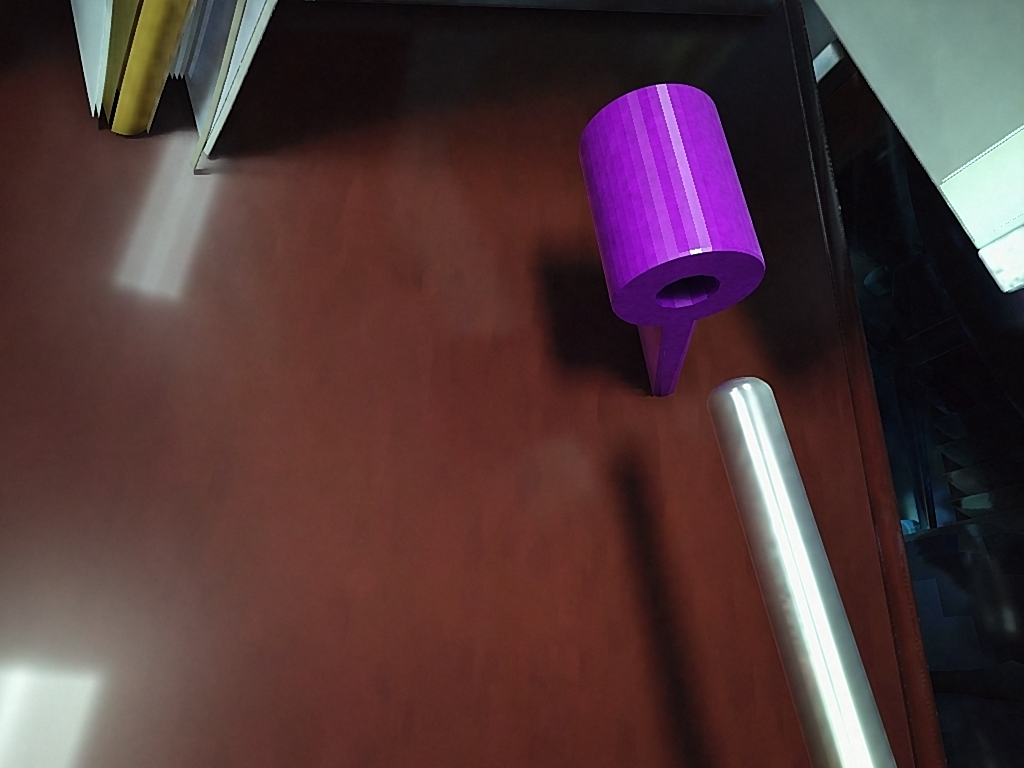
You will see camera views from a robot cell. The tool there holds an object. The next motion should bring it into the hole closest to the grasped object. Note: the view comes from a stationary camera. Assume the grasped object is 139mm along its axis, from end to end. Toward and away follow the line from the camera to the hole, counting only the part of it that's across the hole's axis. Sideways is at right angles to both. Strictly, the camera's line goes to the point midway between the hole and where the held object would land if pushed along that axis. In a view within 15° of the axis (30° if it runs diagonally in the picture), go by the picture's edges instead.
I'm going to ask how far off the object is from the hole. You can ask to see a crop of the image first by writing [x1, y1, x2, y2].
[450, 250, 940, 740]
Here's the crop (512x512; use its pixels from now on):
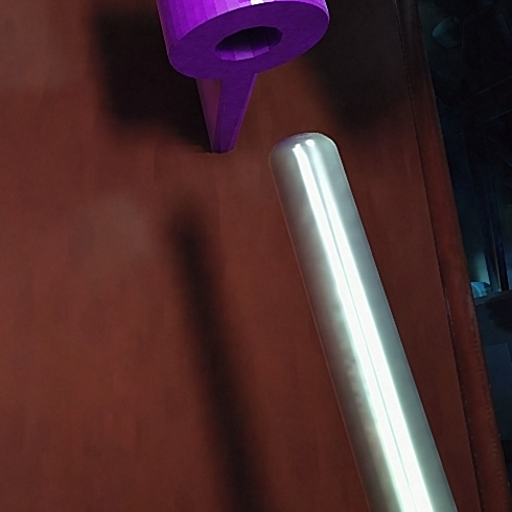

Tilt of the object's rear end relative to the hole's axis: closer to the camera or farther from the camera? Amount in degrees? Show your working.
If it were straight, the object would be seen about 73° from end-on
It's seen about 72° from end-on
Its rear end leans 73 - 72 = 1° closer to the camera, so its leading end points farther from the camera
Final answer: 1 degree closer

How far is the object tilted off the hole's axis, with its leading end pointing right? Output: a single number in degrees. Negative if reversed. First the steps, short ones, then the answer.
Leading end at [296, 139]
30 mm back along its center line: [359, 342]
If it were straight, that would be at [352, 343]
The difference has a component of 7.1 px right
At about 7.81 px/mm, that's 7.1 / 7.81 = 0.9 mm
Its rear end leans asin(0.9 / 30) = 2° that way, so its leading end points left
Final answer: -2

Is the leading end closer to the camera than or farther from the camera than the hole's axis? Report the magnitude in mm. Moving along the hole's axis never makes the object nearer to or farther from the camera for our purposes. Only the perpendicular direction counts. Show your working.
Leading end at [296, 139], hole at [248, 44]
Gap along the axis ≈ 18.6 mm
Pushed straight in, it lands at [267, 32]
Its miss has a component of 5.9 px closer to the camera
Scale that way ≈ 2.66 px/mm
Offset = 5.9 / 2.66 = 2.2 mm
Final answer: 2.2 mm closer
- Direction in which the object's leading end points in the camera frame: [-0.16, -0.91, 0.38]
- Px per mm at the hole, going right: 6.3
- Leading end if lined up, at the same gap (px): [275, 149]
